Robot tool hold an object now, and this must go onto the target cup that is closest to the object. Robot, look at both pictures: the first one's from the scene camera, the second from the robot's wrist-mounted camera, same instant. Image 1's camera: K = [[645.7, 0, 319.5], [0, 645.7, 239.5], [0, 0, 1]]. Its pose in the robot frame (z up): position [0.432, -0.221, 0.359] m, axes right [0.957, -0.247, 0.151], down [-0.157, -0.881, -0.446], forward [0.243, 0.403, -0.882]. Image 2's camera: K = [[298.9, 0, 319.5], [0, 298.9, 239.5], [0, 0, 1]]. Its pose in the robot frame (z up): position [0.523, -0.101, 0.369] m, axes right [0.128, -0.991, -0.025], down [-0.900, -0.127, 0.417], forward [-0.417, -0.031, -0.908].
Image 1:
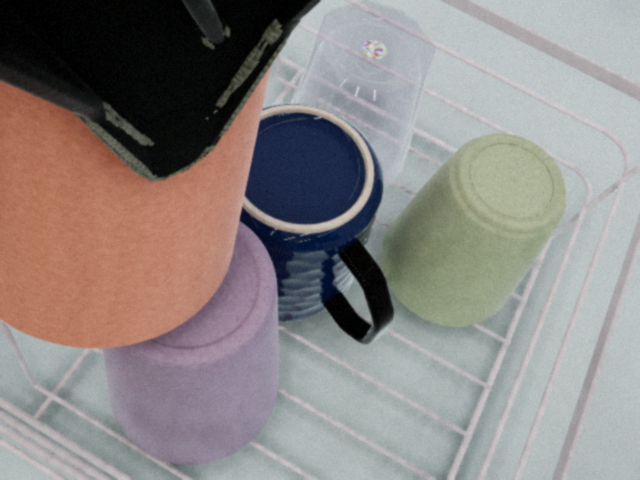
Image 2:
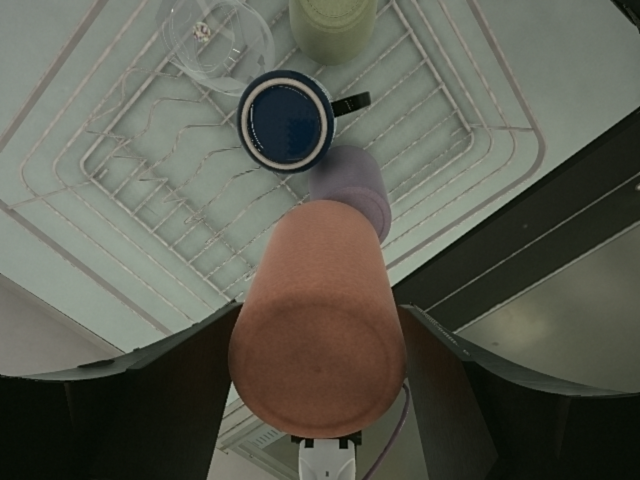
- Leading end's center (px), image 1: [102, 223]
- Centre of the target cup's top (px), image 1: [188, 280]
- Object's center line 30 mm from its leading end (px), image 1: [104, 170]
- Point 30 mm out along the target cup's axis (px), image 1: [186, 241]
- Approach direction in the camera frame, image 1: [-0.15, 0.45, 0.88]
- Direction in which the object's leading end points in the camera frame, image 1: [-0.30, 0.49, 0.82]
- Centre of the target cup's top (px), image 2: [353, 223]
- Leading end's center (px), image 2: [324, 256]
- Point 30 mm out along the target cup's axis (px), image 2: [356, 239]
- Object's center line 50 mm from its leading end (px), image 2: [322, 281]
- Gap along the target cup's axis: 13 mm
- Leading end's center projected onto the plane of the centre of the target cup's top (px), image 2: [324, 248]
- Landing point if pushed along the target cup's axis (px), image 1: [108, 240]
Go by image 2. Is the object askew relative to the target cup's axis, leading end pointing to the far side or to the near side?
Far side
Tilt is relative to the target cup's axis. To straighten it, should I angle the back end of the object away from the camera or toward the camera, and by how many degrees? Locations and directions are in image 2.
Away from the camera, 9 degrees
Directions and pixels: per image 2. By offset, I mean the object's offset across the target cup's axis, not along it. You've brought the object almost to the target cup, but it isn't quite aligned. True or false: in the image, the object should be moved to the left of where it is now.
False
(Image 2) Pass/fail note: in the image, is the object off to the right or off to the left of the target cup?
Off to the left
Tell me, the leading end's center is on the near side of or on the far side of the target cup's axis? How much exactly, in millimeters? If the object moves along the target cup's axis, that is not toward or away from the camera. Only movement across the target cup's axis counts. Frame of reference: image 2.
Far side, 20 mm
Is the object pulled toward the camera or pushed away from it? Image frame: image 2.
pushed
